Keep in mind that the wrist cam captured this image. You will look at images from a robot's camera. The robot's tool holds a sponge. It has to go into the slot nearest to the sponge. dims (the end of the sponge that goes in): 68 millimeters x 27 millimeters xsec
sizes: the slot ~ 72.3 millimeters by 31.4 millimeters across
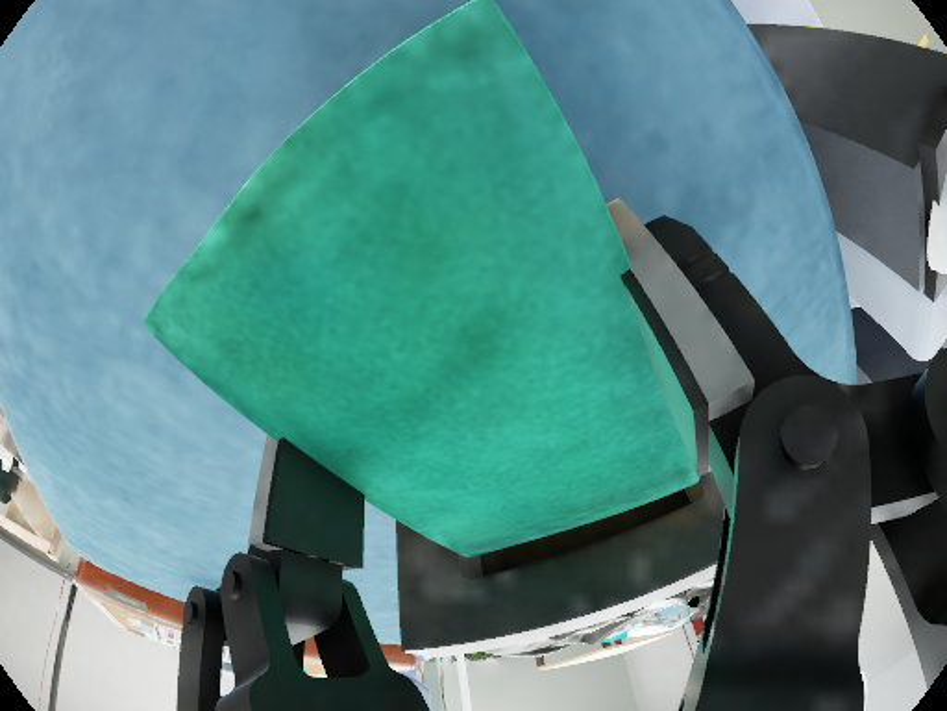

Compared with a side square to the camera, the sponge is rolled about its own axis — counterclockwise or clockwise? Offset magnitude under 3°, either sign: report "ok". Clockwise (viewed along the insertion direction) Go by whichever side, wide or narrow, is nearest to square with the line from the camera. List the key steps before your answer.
Across its leading end, its midline runs from [465, 520] to [683, 441]
Square to the camera, that would run from [477, 564] to [653, 404]
So it's rolled about 27° clockwise
So: Clockwise
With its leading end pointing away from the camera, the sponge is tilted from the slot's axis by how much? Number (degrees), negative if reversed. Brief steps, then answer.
If it were straight, the sponge would be seen about 28° from end-on
It's seen about 32° from end-on
Its rear end leans 32 - 28 = 4° away from the camera, so its leading end points towards the camera
So: -4
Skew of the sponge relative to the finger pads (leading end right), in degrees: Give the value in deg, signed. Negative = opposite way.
1
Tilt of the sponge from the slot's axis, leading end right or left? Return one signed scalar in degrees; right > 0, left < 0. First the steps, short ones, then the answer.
Leading end at [568, 488]
50 mm back along its center line: [471, 381]
If it were straight, that would be at [513, 368]
The difference has a component of 43.5 px left
At about 5.47 px/mm, that's 43.5 / 5.47 = 8.0 mm
Its rear end leans asin(8.0 / 50) = 9° that way, so its leading end points right
So: 9
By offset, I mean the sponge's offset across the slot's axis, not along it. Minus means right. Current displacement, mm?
-1.1 mm
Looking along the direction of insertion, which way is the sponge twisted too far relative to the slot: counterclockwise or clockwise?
clockwise
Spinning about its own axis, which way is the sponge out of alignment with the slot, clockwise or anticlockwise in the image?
It's out clockwise.
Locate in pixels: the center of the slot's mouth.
[569, 499]
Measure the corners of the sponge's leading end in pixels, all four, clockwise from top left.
[465, 484], [667, 405], [701, 483], [466, 560]
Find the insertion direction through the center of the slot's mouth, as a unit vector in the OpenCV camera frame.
[0.38, 0.68, 0.62]
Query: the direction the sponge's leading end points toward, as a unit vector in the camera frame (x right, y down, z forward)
[0.53, 0.63, 0.56]
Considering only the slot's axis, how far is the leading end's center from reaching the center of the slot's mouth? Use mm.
6.3 mm
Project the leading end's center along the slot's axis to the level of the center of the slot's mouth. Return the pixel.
[572, 497]
